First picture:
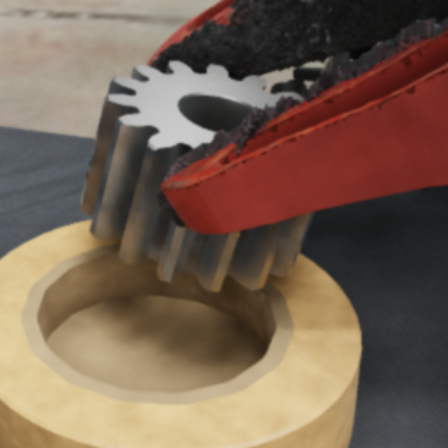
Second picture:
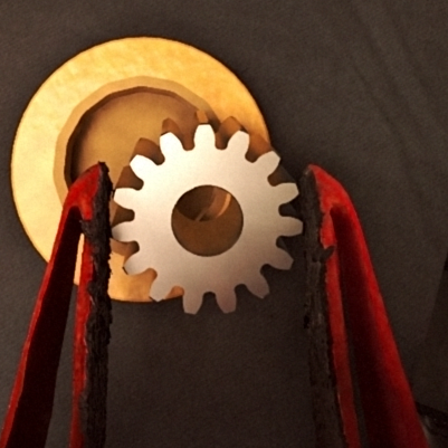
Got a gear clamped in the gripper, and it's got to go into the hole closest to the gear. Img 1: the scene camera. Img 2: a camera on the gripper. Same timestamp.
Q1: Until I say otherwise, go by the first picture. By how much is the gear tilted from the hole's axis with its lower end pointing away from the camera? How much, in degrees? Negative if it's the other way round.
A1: 0
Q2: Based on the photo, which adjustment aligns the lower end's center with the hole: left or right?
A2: Left
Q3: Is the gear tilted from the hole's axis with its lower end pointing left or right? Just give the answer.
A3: Left
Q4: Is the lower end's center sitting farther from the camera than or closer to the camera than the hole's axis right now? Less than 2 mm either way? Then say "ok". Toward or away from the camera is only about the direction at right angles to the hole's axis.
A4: Farther
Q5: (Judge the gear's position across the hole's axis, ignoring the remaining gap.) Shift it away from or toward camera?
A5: Toward
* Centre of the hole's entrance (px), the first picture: (153, 314)
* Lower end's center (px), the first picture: (187, 224)
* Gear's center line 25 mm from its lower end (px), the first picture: (220, 114)
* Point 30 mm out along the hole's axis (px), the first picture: (152, 178)
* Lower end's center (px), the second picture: (201, 192)
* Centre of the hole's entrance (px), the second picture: (143, 164)
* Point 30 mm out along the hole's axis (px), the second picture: (139, 160)
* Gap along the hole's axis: 10.1 mm
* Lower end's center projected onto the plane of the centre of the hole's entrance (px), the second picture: (199, 191)
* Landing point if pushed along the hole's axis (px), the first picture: (187, 266)
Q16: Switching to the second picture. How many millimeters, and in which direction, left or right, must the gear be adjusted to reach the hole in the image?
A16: 15.5 mm, left
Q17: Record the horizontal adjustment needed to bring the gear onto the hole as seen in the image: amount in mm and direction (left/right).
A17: 15.5 mm left
